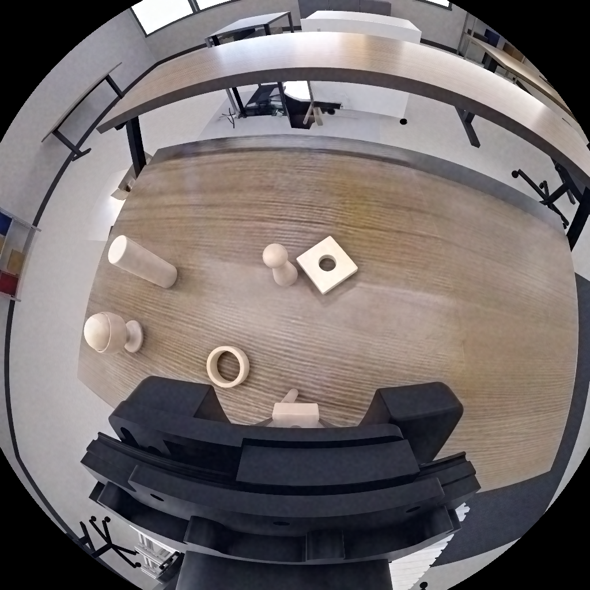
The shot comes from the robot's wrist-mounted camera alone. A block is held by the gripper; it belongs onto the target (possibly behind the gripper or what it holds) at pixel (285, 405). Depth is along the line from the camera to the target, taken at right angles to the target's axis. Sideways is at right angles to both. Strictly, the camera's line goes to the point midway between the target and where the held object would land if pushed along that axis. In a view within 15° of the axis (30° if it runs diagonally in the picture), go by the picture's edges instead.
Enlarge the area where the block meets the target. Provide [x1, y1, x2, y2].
[240, 370, 340, 470]
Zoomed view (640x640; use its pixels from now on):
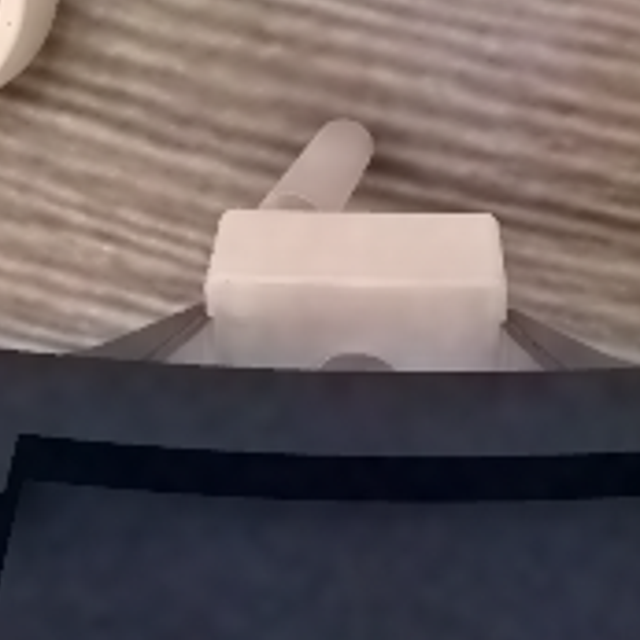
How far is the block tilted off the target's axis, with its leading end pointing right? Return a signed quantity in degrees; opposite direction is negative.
-11
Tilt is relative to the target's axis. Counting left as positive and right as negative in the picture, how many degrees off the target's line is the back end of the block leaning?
-11°
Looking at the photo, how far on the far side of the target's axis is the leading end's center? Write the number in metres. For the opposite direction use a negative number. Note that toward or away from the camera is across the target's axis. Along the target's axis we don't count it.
0.0041
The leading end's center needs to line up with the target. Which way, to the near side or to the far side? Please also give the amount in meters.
near side, 0.0041 m
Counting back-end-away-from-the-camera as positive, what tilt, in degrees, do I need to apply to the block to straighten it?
-10 degrees
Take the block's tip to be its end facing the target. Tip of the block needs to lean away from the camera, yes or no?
Yes
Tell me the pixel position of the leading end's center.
(358, 319)
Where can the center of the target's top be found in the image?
(289, 228)
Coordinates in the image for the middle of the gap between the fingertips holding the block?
(346, 340)
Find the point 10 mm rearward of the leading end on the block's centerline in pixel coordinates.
(355, 367)
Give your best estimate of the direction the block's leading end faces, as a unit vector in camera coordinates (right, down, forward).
[0.03, -0.02, 1.00]
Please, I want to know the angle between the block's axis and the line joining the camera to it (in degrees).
33°
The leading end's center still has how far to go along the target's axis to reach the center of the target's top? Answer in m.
0.0069 m
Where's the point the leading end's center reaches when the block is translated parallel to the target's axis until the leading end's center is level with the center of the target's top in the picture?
(365, 301)
